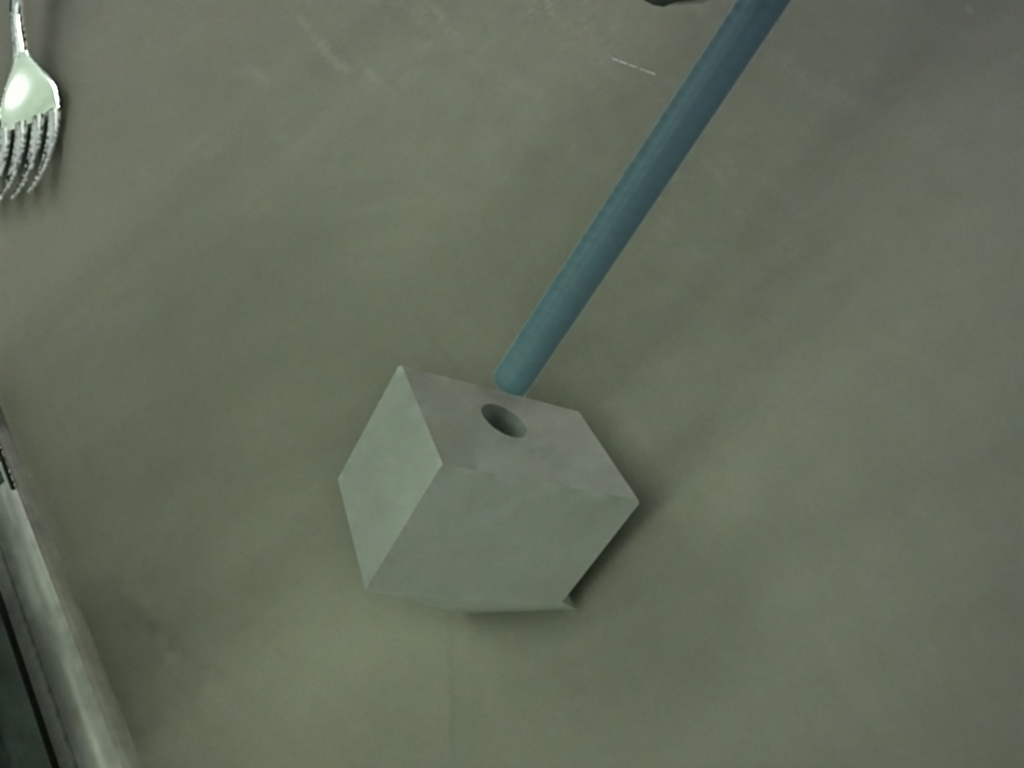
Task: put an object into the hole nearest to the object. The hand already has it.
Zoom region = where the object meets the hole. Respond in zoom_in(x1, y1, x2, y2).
zoom_in(360, 140, 660, 440)
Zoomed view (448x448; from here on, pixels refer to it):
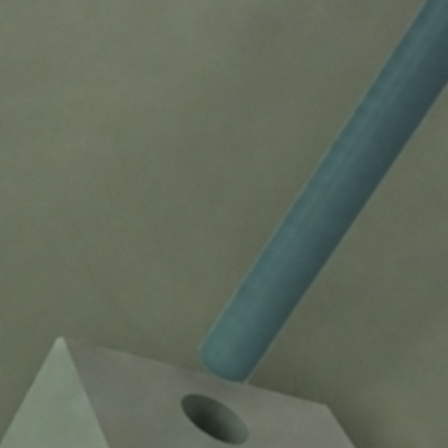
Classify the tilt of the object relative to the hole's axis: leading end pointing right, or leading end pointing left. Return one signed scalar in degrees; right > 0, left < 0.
-1
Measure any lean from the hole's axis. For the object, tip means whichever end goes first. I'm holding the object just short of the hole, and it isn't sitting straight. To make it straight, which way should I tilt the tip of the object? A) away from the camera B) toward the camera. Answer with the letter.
A
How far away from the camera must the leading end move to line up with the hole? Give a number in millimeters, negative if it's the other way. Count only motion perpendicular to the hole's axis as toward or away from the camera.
1.3
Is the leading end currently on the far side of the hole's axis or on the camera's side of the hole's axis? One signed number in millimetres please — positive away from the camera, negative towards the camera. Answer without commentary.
-1.3
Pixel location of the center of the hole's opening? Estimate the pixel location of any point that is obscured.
(215, 418)
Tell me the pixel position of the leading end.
(219, 370)
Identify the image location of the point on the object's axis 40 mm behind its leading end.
(427, 57)
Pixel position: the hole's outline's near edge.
(206, 434)
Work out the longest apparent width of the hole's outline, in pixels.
78 px
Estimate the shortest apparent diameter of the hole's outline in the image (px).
34 px
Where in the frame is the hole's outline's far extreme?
(223, 404)
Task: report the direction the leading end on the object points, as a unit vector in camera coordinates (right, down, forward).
[-0.52, 0.78, 0.34]
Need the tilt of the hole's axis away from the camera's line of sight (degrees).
64 degrees
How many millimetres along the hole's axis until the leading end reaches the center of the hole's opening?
6.1 mm
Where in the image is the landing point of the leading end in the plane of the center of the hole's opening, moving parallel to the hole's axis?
(193, 411)
